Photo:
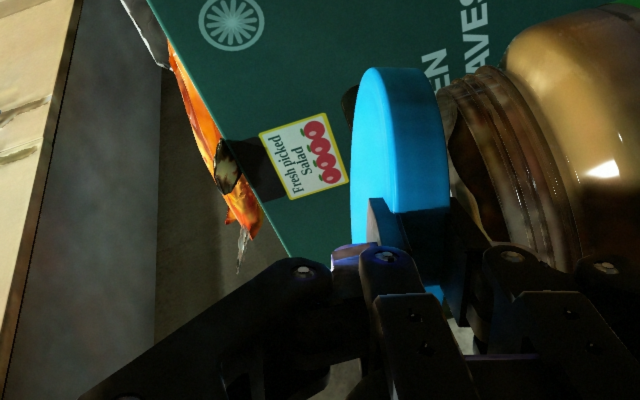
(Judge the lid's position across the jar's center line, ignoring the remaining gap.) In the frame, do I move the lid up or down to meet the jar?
down
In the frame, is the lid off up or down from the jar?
up
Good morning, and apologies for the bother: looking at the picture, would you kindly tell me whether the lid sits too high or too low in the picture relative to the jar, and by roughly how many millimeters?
Too high, by 7.6 mm
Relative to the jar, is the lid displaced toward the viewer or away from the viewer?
Away from the viewer
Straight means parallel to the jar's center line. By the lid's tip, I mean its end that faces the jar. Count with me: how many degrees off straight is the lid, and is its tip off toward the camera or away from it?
10 degrees, away from the camera.
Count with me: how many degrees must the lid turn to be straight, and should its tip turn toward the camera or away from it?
10 degrees, toward the camera.
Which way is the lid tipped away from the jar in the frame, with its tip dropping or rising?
dropping
